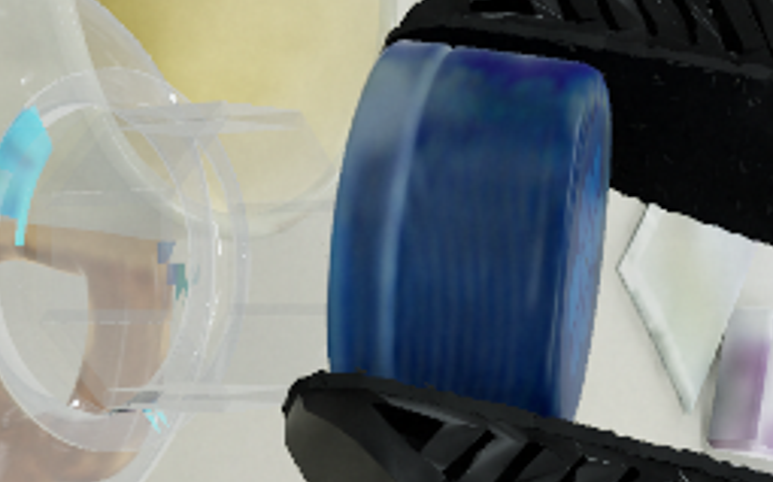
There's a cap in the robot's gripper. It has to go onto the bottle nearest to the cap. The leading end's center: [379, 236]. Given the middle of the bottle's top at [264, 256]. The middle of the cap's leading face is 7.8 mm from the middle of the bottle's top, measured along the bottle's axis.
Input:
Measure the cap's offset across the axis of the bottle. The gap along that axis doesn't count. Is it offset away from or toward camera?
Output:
Away

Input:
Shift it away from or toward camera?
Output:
Toward

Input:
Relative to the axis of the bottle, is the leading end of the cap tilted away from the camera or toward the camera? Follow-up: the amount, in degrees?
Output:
Toward, 22°

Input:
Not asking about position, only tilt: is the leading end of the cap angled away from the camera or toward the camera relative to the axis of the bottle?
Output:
Toward

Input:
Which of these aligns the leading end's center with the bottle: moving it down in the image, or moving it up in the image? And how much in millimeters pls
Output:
Down, 1.3 mm

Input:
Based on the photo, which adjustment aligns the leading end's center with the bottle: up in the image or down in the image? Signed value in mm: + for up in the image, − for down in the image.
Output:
-1.3

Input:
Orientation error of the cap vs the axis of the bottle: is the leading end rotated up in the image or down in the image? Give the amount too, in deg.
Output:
Up, 8°
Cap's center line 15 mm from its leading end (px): [566, 257]
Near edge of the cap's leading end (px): [327, 248]
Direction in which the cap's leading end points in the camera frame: [-0.98, -0.11, 0.18]
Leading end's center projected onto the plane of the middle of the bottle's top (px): [301, 239]
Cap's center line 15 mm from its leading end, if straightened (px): [544, 232]
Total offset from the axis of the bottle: 5.1 mm
